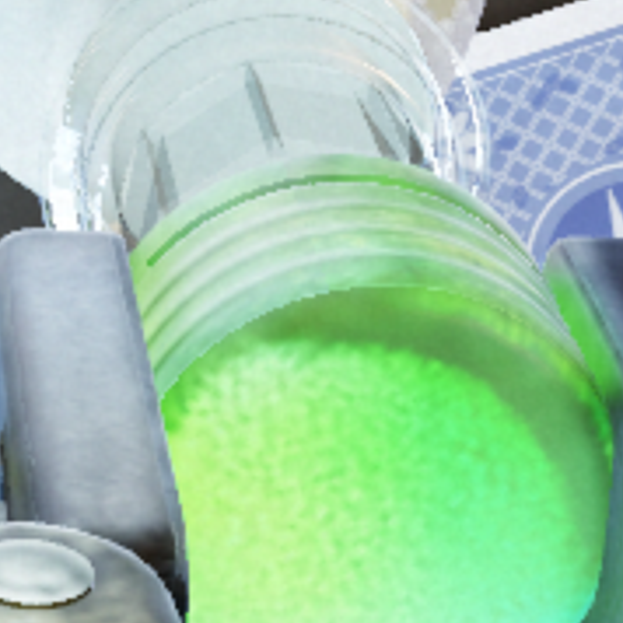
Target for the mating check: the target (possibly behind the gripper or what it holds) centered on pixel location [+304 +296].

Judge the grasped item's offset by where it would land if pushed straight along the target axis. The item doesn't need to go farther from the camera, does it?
Yes, it does.
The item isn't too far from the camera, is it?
No, it isn't.
